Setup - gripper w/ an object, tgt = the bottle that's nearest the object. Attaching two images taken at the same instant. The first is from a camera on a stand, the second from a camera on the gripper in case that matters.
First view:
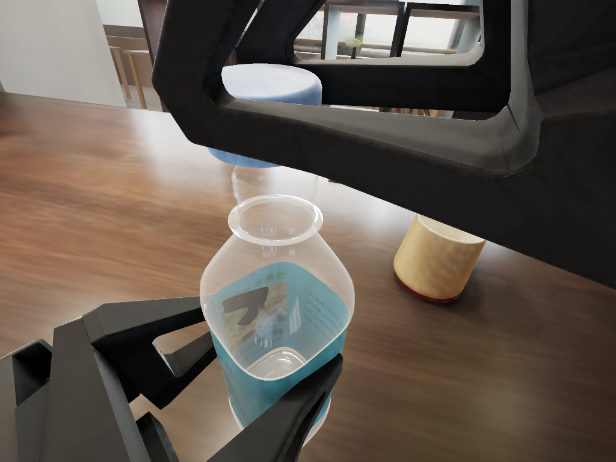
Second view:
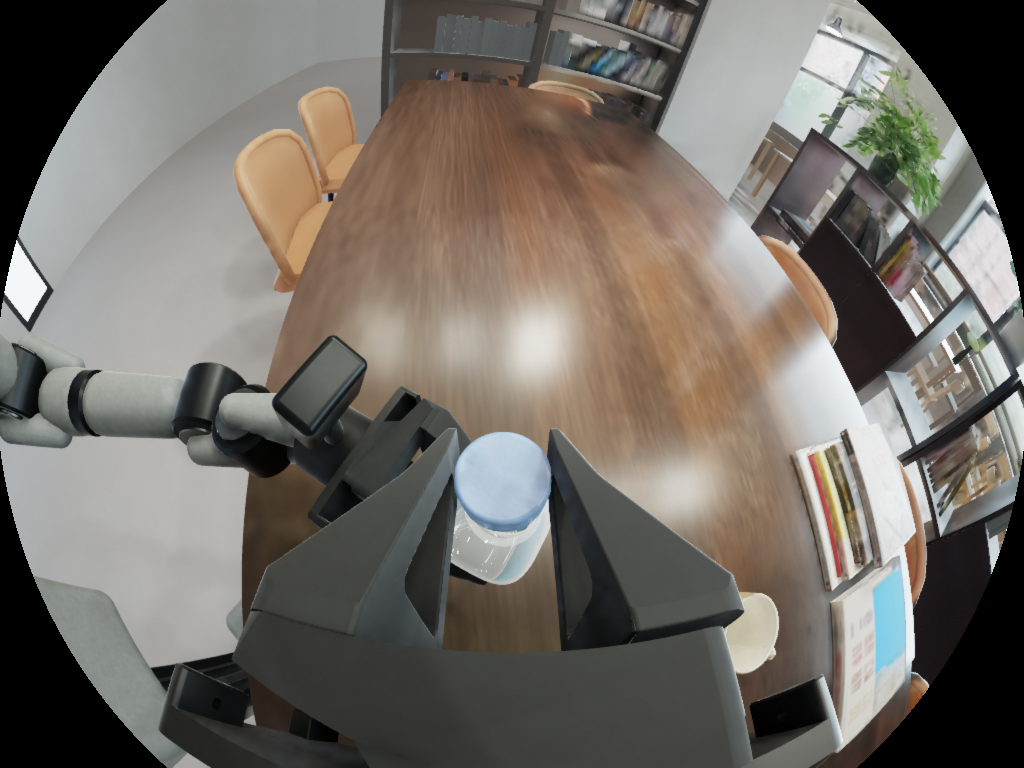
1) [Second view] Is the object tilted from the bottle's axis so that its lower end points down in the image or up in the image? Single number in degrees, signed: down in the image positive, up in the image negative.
-0.8
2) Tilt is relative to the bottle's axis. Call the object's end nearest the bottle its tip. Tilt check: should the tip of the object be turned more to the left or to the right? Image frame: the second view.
left
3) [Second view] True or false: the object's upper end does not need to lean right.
false
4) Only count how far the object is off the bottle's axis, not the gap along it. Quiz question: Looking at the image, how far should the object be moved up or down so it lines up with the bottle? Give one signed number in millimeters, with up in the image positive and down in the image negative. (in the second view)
-1.6 mm
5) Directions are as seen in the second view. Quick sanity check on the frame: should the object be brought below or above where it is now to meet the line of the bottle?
Below
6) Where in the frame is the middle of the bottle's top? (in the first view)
(276, 171)
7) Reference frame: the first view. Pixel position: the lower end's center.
(264, 140)
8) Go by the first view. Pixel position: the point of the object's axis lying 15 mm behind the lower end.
(258, 80)
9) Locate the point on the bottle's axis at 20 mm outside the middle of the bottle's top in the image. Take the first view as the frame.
(275, 101)
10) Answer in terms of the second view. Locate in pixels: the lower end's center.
(503, 488)
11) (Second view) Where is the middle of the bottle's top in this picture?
(510, 499)
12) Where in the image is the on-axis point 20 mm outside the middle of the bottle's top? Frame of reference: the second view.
(520, 486)
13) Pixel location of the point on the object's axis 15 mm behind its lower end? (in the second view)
(502, 476)
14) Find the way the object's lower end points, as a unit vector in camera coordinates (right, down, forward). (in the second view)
[-0.01, 0.51, 0.86]
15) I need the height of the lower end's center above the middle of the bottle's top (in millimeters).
10.4 mm
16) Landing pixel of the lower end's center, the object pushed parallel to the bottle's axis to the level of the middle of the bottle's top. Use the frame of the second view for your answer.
(499, 495)
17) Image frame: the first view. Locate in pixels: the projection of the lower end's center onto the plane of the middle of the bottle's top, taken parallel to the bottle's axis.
(265, 175)
